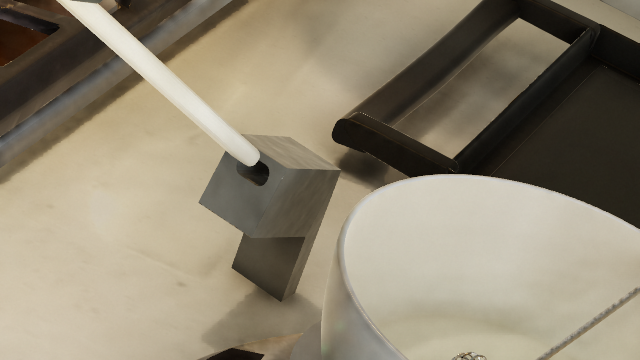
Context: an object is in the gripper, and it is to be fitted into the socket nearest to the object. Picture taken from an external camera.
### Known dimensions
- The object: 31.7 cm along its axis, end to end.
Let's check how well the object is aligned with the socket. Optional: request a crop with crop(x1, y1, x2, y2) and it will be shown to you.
crop(190, 120, 300, 230)
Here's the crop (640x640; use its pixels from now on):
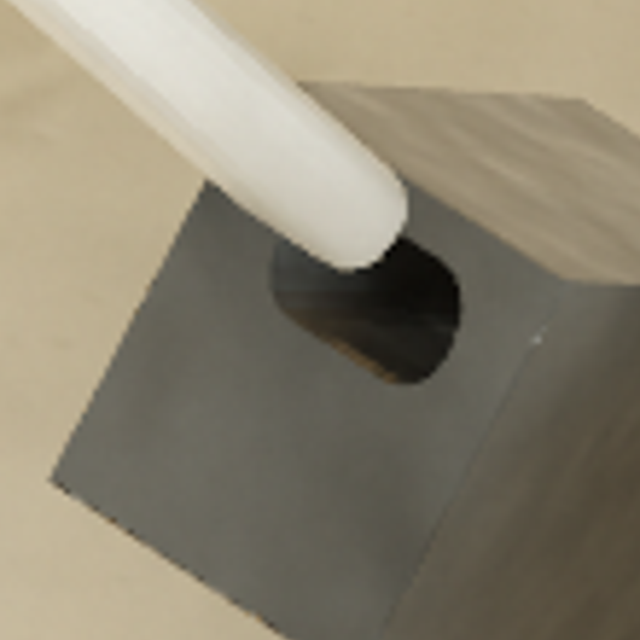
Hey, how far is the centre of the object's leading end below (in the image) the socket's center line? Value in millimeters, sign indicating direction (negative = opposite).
-6.1
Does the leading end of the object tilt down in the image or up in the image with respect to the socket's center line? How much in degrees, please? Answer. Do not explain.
Down, 20°
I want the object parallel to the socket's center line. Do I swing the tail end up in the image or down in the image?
Down
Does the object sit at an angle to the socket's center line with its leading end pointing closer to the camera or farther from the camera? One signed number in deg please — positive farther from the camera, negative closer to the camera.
-1
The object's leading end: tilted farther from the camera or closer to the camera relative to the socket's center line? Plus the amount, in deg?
Closer, 1°
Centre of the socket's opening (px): (365, 290)
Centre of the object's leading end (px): (336, 205)
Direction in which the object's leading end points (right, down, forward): [0.40, 0.34, 0.85]
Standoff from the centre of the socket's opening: 4.8 mm
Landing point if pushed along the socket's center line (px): (365, 207)
